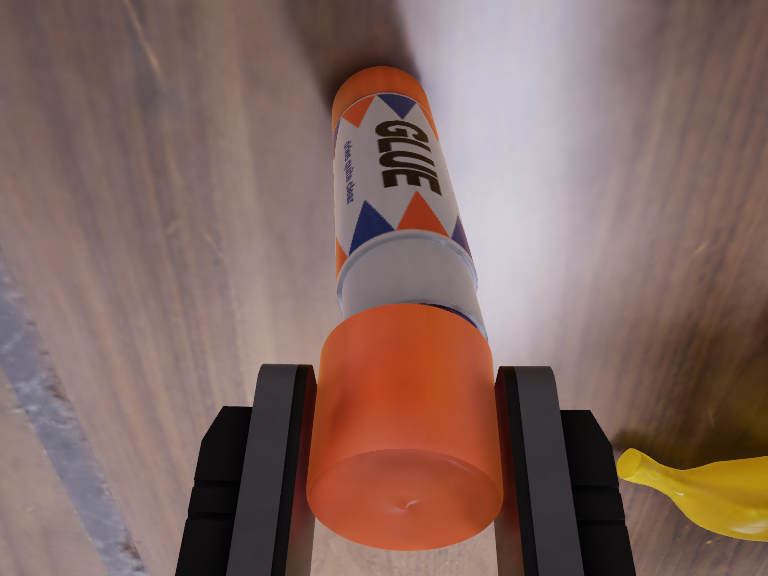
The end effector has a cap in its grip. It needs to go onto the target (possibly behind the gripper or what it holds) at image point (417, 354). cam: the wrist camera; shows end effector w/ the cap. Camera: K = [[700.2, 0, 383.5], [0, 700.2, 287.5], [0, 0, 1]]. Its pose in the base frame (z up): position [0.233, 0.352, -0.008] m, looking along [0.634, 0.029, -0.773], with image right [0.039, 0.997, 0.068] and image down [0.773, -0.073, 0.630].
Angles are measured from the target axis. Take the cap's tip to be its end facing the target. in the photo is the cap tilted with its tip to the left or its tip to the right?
right
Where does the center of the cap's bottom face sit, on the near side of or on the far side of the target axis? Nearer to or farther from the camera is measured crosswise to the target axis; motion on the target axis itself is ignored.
Near side
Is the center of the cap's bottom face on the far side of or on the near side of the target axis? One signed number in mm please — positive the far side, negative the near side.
-5
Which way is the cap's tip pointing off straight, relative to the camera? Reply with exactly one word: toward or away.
toward
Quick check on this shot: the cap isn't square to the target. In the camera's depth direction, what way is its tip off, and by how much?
Toward the camera, 3°
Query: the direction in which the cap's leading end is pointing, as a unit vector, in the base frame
[-0.05, 0.10, -0.99]
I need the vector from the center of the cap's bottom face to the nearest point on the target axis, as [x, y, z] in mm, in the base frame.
[5.3, 2.5, 0.0]
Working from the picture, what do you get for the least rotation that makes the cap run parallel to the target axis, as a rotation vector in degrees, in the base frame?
[-6, -3, 0]
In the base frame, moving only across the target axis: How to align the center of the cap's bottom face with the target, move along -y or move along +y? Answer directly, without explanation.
+y
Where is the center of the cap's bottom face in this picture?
(406, 364)
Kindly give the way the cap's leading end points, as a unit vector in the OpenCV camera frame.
[0.03, -0.68, 0.74]
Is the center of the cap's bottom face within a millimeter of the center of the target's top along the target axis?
No
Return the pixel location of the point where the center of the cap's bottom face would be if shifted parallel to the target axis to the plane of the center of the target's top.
(402, 333)
